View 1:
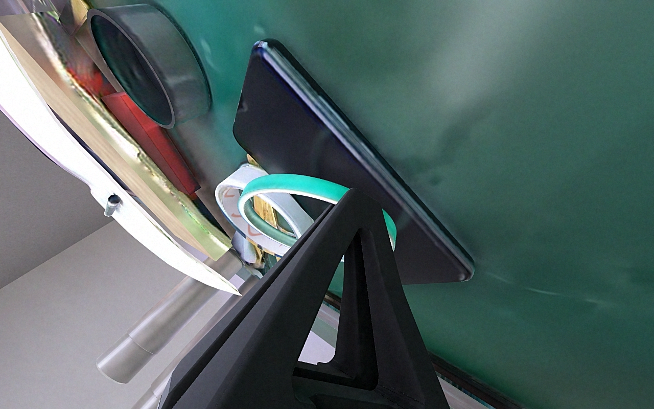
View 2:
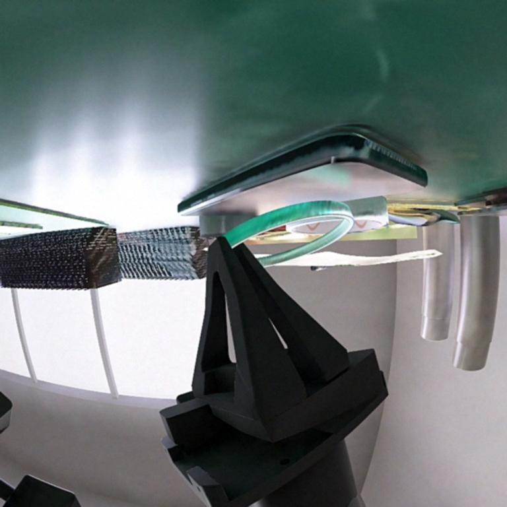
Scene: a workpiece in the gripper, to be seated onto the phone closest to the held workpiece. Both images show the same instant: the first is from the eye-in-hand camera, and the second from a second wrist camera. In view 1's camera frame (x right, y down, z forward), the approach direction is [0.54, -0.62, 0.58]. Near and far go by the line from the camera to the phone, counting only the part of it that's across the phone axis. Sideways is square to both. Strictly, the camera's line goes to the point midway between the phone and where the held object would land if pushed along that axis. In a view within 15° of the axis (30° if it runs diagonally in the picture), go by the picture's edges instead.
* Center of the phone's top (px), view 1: (335, 198)
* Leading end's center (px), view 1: (317, 222)
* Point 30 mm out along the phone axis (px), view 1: (305, 233)
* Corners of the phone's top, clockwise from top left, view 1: (253, 31), (480, 282), (378, 287), (229, 136)
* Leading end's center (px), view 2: (282, 236)
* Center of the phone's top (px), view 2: (278, 201)
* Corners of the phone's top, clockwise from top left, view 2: (175, 216), (349, 156), (432, 189), (256, 216)
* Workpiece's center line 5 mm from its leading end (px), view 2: (285, 244)
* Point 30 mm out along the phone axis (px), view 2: (280, 253)
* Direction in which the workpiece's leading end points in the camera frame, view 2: [-0.26, -0.93, 0.26]
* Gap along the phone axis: 20.1 mm
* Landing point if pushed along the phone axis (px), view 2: (280, 201)
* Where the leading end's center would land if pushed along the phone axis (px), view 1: (336, 200)

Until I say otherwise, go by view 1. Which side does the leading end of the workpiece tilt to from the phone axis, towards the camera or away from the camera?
Towards

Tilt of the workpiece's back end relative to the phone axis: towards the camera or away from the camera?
Away

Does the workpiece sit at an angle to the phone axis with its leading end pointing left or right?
Left

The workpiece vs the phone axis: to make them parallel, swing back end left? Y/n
Yes

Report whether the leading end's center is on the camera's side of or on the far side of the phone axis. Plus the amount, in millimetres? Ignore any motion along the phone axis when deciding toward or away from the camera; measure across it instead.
1.0 mm to the far side

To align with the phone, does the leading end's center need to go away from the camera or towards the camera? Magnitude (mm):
1.0 mm towards

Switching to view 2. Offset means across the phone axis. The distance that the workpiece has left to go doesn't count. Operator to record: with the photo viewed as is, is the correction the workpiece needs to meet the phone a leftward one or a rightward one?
Leftward

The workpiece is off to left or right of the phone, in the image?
Right
